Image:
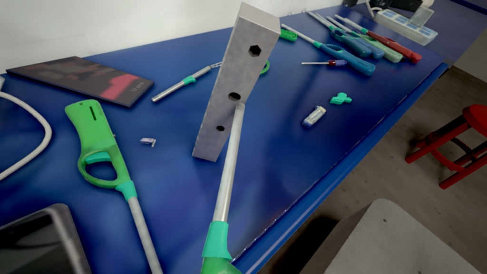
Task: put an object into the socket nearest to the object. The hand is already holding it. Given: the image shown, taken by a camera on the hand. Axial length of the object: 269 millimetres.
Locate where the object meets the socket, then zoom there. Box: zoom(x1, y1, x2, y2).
zoom(190, 50, 290, 150)
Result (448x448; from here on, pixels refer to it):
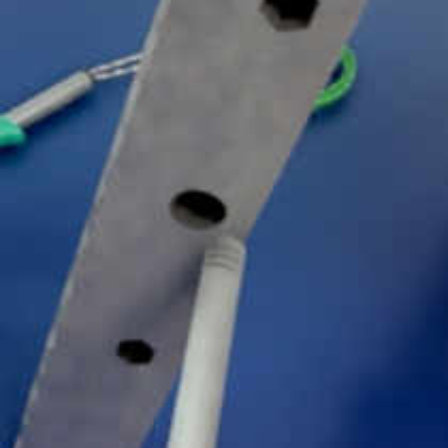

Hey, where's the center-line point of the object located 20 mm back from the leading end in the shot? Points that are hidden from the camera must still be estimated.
(217, 315)

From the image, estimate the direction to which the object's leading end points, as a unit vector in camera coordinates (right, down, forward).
[0.09, -0.78, 0.62]

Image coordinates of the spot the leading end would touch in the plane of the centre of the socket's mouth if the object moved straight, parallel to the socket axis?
(228, 236)

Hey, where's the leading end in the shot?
(227, 245)

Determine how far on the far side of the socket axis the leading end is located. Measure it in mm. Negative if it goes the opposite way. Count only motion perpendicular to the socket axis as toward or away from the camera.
6

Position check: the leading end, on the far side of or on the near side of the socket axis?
far side

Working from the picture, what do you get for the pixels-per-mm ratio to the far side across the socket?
3.8

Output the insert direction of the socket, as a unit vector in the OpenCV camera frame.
[0.07, -0.77, 0.64]

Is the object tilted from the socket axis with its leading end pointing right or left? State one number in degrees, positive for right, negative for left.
1

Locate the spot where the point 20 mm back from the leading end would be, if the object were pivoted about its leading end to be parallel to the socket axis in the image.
(219, 314)

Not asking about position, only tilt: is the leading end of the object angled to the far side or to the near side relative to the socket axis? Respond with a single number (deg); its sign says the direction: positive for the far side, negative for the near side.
-1
